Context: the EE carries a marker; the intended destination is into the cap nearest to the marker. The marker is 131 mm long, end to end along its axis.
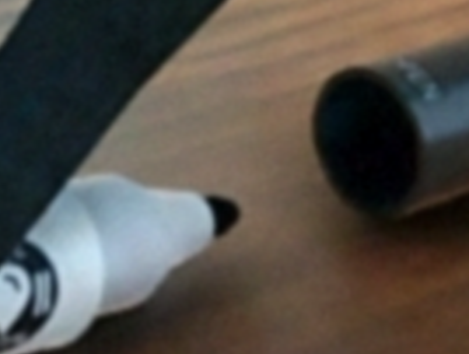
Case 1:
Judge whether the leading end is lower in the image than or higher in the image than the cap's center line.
Lower

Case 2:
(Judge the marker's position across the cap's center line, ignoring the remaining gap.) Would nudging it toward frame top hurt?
No

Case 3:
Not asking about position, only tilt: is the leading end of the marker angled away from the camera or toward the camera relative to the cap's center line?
Away

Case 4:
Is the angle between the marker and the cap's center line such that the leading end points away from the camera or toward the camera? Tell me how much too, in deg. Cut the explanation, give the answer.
Away, 9.7°

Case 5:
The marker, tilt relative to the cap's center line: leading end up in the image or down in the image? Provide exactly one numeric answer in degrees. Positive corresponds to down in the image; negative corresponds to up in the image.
3.2

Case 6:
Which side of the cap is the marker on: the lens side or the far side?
the far side
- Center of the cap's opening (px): [367, 143]
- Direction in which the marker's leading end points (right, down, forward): [0.75, -0.15, 0.64]
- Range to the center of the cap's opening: 31.2 cm
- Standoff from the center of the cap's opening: 1.56 cm
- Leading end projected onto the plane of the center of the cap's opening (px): [352, 171]
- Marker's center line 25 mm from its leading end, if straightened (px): [33, 278]
